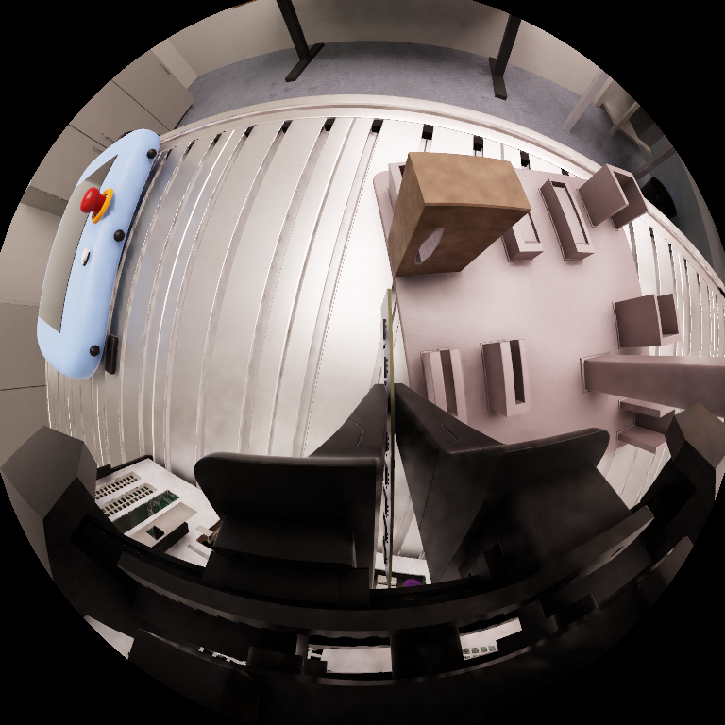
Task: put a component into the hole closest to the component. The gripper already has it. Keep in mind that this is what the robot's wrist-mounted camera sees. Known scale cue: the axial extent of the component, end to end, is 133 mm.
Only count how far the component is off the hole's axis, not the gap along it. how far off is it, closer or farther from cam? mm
farther, 2.9 mm
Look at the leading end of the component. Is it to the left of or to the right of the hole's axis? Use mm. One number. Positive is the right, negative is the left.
-21.6
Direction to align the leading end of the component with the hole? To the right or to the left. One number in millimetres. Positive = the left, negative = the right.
-21.6
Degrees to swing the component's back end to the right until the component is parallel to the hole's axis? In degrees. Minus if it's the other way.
6
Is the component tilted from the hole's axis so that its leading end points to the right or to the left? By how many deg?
Right, 6°
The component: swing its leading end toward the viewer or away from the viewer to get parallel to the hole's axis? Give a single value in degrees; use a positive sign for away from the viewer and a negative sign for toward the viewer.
-4
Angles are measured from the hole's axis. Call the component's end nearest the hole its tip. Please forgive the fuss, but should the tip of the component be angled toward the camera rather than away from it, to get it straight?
Yes
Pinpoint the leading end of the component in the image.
(385, 298)
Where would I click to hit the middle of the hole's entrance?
(427, 249)
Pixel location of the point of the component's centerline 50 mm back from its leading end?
(388, 418)
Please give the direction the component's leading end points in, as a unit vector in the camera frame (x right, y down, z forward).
[-0.02, -1.00, 0.03]
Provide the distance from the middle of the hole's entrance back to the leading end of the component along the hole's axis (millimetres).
18.0 mm
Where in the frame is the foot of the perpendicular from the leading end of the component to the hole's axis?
(435, 289)
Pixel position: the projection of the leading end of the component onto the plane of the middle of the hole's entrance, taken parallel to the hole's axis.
(378, 259)
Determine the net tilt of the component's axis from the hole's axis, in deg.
8°
